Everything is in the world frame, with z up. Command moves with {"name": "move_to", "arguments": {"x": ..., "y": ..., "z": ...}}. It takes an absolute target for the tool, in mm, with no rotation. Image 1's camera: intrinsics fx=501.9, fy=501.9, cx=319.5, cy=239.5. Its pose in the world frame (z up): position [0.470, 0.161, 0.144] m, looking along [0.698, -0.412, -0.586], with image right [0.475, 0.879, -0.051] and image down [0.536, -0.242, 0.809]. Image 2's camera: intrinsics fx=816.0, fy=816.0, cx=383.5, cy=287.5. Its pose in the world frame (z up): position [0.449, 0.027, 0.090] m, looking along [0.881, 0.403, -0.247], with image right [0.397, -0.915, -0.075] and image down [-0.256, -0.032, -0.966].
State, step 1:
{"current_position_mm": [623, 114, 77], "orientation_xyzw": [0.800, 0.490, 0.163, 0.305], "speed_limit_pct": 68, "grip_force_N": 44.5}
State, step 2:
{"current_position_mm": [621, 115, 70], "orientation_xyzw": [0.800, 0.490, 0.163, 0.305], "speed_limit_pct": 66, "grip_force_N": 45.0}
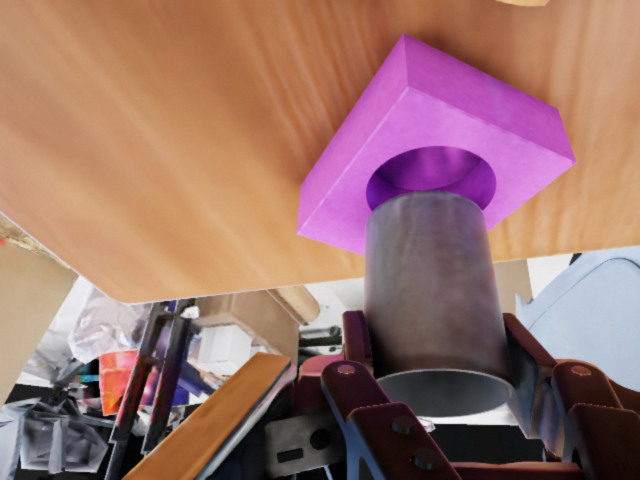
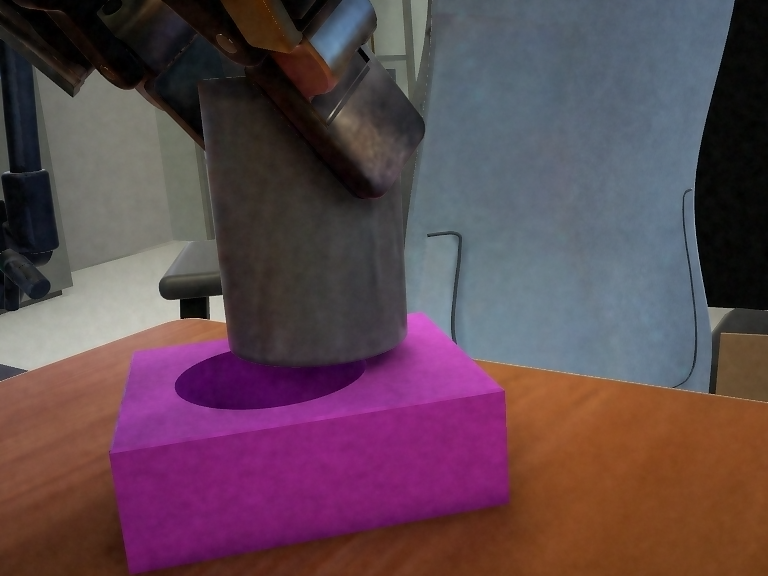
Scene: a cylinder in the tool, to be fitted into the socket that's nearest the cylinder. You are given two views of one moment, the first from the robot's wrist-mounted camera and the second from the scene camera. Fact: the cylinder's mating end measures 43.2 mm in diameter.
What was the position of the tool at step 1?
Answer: [623, 114, 77]
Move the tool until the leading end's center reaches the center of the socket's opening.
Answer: {"name": "move_to", "arguments": {"x": 609, "y": 122, "z": 65}}
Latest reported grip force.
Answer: 45.0 N
